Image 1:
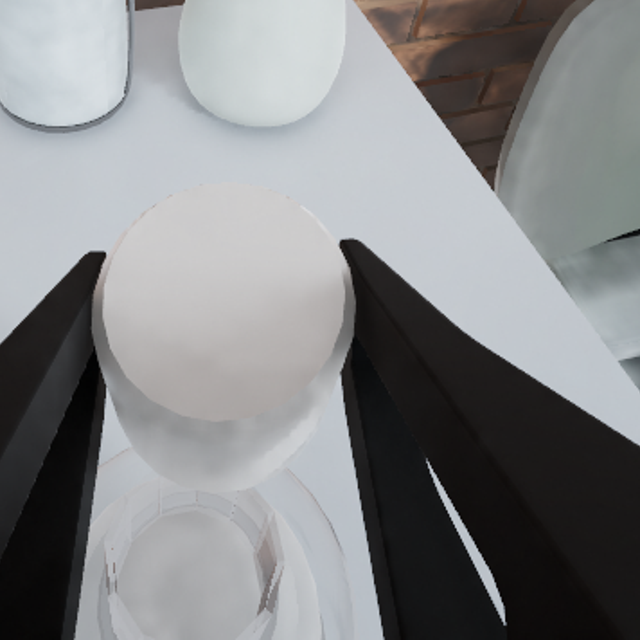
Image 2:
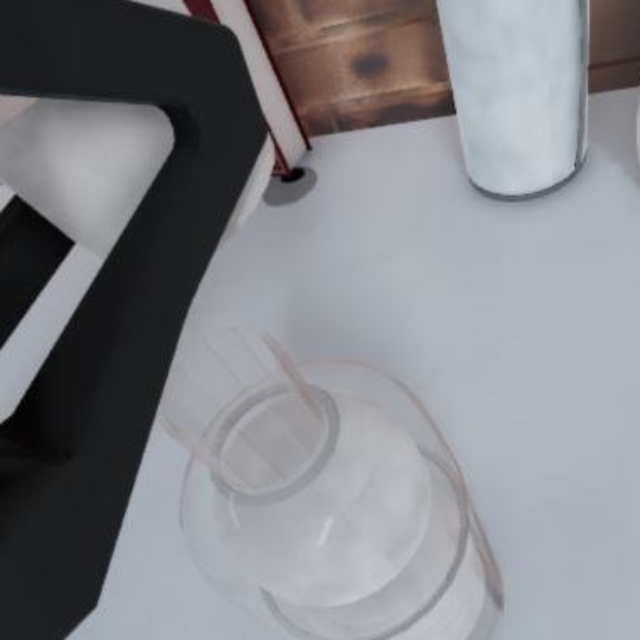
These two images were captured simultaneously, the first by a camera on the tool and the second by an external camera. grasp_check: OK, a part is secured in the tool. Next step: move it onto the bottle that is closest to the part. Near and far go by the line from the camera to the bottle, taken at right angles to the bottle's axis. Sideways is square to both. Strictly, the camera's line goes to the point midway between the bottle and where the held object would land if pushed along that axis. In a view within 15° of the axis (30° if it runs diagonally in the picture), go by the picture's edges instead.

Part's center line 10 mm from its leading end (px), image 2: [147, 156]
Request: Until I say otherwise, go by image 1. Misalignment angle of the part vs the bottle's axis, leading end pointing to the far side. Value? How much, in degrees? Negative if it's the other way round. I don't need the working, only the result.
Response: 9
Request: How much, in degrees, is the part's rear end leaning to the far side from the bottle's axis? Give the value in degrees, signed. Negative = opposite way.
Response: -9
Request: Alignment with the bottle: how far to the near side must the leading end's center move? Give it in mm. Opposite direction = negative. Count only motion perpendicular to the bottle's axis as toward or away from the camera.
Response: 18.6
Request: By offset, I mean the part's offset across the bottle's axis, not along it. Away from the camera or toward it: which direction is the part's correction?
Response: Toward the camera.
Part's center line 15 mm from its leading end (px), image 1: [222, 332]
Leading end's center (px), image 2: [189, 201]
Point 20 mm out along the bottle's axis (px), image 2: [161, 320]
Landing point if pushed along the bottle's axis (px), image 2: [271, 321]
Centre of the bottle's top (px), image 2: [217, 380]
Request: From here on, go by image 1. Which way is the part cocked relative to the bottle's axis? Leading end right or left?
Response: Right
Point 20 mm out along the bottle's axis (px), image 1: [200, 513]
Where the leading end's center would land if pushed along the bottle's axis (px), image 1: [210, 446]
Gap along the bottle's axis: 32.8 mm
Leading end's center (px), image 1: [222, 366]
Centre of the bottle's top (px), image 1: [194, 551]
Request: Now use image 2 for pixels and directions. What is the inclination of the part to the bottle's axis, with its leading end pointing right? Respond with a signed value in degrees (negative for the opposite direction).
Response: 9
